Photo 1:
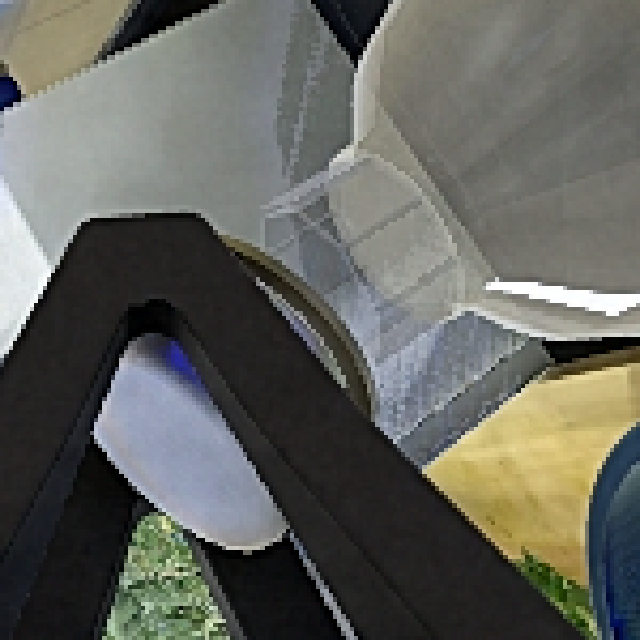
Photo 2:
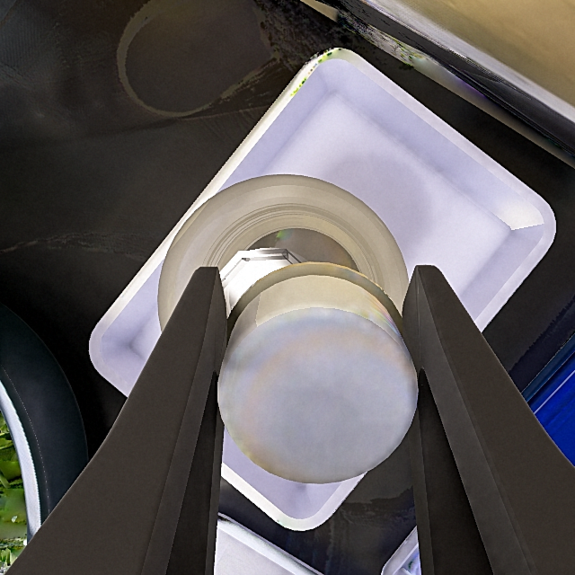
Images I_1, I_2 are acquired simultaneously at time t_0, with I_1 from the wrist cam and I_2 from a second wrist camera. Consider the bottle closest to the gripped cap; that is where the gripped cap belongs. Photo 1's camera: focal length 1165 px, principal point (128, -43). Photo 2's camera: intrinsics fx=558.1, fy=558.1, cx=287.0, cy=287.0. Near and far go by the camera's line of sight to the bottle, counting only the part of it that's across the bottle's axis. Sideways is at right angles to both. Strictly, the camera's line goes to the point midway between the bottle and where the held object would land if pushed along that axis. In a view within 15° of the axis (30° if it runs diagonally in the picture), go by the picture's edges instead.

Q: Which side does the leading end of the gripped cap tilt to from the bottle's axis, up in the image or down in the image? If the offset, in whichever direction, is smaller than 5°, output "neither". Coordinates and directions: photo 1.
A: up

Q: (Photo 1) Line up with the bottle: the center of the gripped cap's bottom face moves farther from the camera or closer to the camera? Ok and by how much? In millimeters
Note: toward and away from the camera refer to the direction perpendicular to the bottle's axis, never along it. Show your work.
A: Leading end at (257, 341), bottle at (316, 285)
Gap along the axis ≈ 16.7 mm
Pushed straight on, it lands at (358, 273)
Its miss has a component of 42.3 px closer to the camera
Scale that way ≈ 3.45 px/mm
Offset = 42.3 / 3.45 = 12.3 mm
Answer: farther, 12.3 mm

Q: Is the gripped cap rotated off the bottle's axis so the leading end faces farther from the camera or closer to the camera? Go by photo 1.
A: farther
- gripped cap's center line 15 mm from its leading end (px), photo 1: (183, 431)
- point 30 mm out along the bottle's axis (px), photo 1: (136, 403)
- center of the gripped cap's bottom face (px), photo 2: (313, 351)
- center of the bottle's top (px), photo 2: (264, 307)
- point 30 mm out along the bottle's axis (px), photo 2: (249, 313)
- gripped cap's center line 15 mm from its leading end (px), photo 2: (317, 391)
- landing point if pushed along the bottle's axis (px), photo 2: (313, 343)
